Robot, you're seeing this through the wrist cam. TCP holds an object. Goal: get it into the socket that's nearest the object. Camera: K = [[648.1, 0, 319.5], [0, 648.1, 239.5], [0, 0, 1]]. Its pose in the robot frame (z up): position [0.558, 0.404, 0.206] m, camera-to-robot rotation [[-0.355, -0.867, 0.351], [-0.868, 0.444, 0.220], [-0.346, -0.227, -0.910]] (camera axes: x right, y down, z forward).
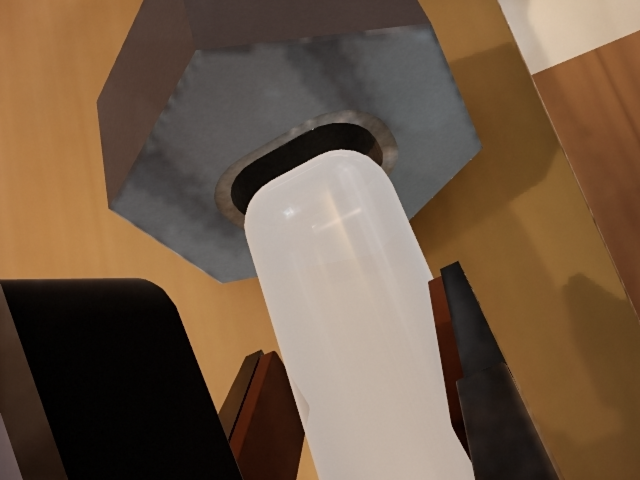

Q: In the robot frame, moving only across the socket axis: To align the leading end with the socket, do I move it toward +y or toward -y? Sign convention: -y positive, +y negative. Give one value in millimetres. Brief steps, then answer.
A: Move to the right ≈ 0.2 mm, along [-0.06, -0.97, -0.24]
Move further from the camera ≈ 2.0 mm, along [-0.22, 0.25, -0.94]
y: 0.2 × -0.97 + 2.0 × 0.25 = 0.3 mm
Answer: -0.3

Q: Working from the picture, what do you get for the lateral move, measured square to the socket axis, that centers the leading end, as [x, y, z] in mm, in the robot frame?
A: [-0.5, 0.3, -1.9]

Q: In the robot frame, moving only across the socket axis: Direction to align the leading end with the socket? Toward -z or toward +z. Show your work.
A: Move to the right ≈ 0.2 mm, along [-0.06, -0.97, -0.24]
Move further from the camera ≈ 2.0 mm, along [-0.22, 0.25, -0.94]
z: 0.2 × -0.24 + 2.0 × -0.94 = -1.9 mm
Answer: -z

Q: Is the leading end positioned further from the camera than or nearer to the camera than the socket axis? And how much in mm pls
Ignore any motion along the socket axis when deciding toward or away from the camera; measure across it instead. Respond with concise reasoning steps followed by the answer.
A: Leading end at [306, 175], socket at [307, 178]
Gap along the axis ≈ 0.7 mm
Pushed straight in, it lands at [305, 173]
Its miss has a component of 5.5 px nearer to the camera
Scale that way ≈ 2.75 px/mm
Offset = 5.5 / 2.75 = 2.0 mm
Answer: 2.0 mm nearer

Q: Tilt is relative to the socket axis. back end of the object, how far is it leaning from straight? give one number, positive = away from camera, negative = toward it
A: +8°

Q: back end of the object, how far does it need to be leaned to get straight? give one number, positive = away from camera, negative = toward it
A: -8°

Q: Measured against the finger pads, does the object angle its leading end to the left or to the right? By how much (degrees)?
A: 0°

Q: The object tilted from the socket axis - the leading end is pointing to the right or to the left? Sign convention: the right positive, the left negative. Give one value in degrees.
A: -1

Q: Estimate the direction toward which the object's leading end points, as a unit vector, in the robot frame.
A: [1.00, -0.02, -0.10]

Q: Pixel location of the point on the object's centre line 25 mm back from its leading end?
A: [341, 270]

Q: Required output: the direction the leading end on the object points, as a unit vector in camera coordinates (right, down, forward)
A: [-0.31, -0.85, 0.43]
